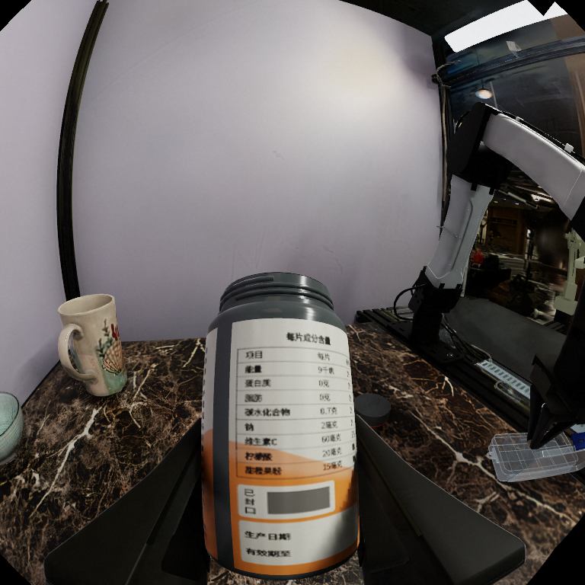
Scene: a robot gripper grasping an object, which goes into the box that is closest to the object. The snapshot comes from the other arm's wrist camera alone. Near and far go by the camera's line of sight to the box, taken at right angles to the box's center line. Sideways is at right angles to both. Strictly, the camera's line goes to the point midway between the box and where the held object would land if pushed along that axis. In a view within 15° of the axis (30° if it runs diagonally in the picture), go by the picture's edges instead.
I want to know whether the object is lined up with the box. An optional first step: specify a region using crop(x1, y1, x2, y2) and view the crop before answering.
crop(480, 410, 580, 510)
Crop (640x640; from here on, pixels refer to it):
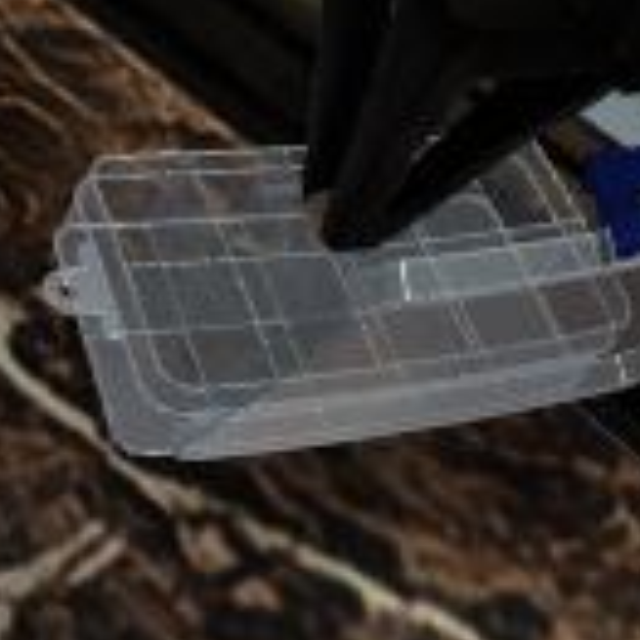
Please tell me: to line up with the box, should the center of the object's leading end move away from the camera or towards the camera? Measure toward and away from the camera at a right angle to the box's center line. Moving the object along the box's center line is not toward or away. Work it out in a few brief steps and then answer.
Bottom at (324, 221), box at (350, 194)
Gap along the axis ≈ 0.7 mm
Pushed straight in, it lands at (323, 224)
Its miss has a component of 39.2 px towards the camera
Scale that way ≈ 2.96 px/mm
Offset = 39.2 / 2.96 = 13.2 mm
Final answer: Away
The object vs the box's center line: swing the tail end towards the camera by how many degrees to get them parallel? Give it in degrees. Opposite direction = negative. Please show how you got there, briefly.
If it were straight, the object would be seen about 55° from end-on
It's seen about 54° from end-on
Its tail end leans 55 - 54 = 1° towards the camera, so its bottom points away from the camera
Final answer: -1
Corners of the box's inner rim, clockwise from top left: (282, 149), (367, 143), (418, 241), (330, 250)
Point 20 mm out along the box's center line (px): (395, 119)
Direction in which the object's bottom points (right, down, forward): [-0.01, 0.95, 0.30]
